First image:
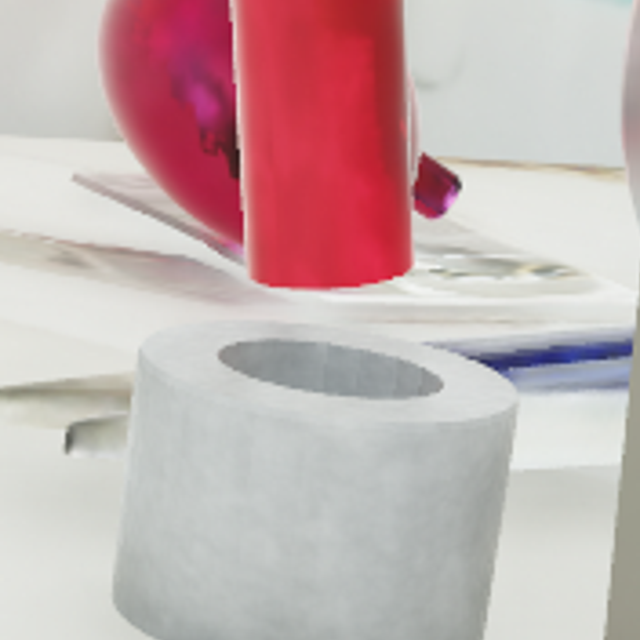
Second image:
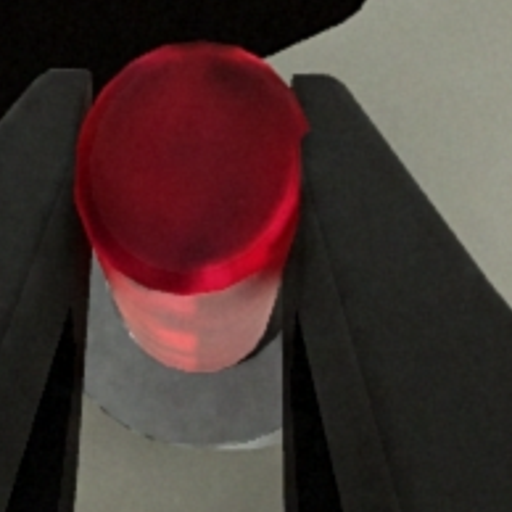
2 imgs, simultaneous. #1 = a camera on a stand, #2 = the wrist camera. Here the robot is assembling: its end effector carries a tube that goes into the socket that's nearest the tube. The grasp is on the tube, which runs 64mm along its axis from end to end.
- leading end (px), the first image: (330, 276)
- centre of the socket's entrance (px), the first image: (331, 368)
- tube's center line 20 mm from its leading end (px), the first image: (330, 27)
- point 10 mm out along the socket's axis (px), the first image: (347, 247)
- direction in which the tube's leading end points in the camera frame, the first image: [-0.04, 0.94, 0.34]
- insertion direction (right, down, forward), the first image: [-0.16, 0.95, 0.27]
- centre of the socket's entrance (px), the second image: (200, 271)
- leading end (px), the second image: (195, 298)
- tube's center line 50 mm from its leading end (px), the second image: (159, 200)
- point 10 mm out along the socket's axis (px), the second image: (180, 260)
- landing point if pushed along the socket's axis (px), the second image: (208, 305)
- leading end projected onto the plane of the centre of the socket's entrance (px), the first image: (319, 358)
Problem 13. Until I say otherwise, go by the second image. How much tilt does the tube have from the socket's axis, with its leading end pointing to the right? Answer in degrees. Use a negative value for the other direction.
-7
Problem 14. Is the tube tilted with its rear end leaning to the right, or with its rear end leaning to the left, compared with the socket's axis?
right
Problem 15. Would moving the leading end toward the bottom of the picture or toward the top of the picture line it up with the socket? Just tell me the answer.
up
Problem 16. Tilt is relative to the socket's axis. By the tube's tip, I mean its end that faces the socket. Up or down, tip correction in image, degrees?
Up 2°
